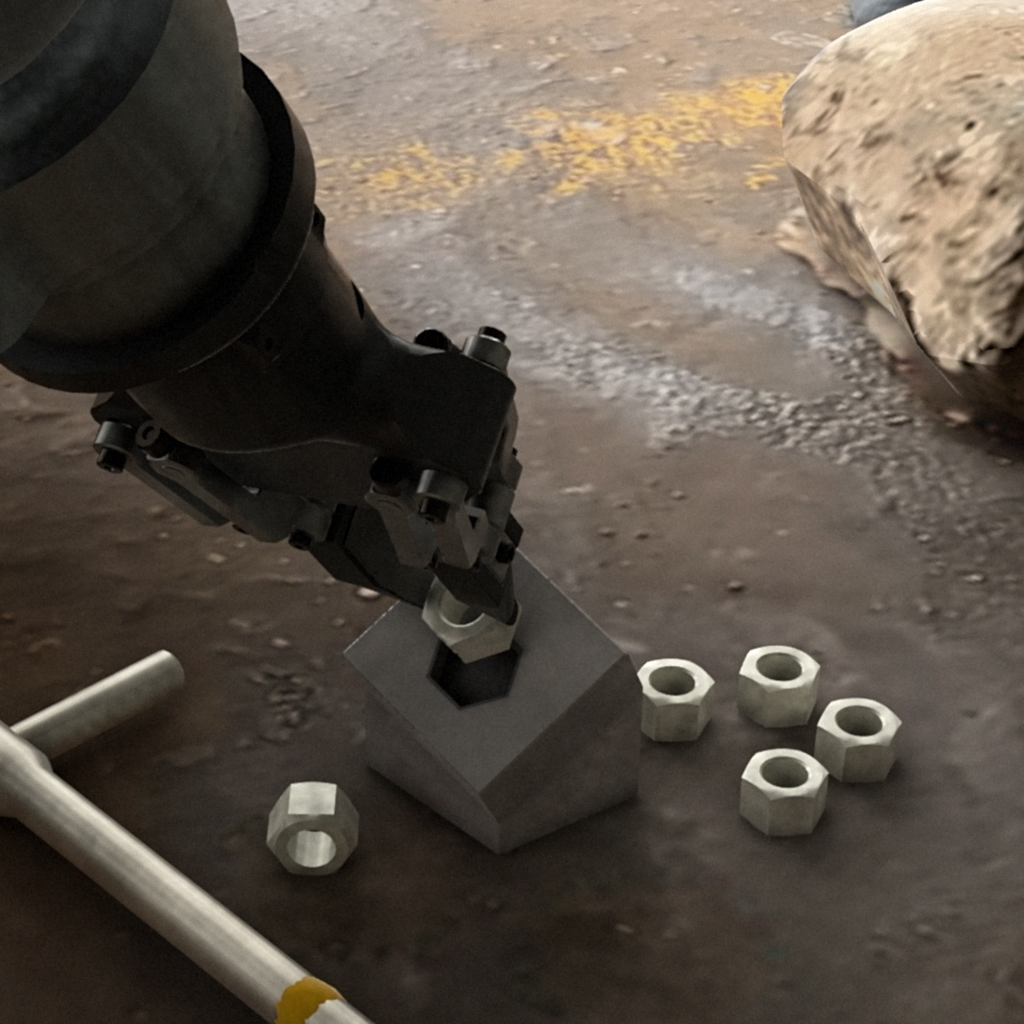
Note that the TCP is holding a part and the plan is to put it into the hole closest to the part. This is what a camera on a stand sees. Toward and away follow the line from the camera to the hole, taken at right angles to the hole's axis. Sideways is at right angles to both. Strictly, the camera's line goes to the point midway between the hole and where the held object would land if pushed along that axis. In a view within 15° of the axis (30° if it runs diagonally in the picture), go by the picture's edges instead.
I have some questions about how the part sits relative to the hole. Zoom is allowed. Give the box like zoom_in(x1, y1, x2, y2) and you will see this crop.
zoom_in(390, 530, 620, 760)
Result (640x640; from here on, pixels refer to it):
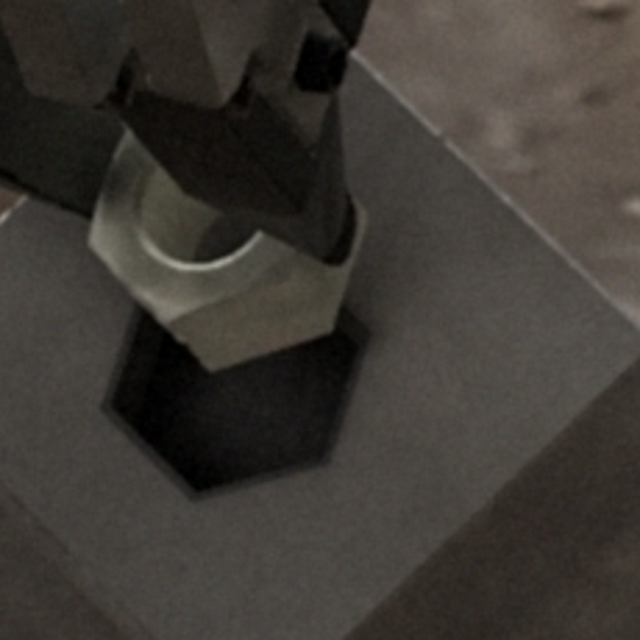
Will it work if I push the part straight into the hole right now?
Not yet. Tilt the part's rear end 4.6° to the right and 6.3° toward the viewer, pivoting on its leading end. Shift the part 7 mm to the left and 6 mm toward the viewer. Then push it straight in.
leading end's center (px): [255, 261]
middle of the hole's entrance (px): [235, 371]
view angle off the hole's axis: 23.0°
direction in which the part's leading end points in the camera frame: [0.31, 0.42, 0.85]
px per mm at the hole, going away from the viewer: 10.4
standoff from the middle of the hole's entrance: 6 mm
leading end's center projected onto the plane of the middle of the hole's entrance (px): [268, 282]
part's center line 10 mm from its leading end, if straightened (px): [232, 221]
